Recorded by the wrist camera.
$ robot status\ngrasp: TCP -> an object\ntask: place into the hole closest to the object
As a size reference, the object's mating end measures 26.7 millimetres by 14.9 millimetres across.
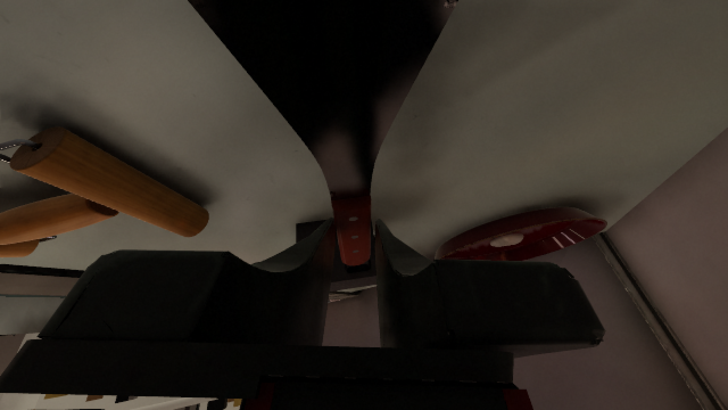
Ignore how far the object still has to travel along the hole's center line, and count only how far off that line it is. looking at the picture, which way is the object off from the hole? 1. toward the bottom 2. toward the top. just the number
1
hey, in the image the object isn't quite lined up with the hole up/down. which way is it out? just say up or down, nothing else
down
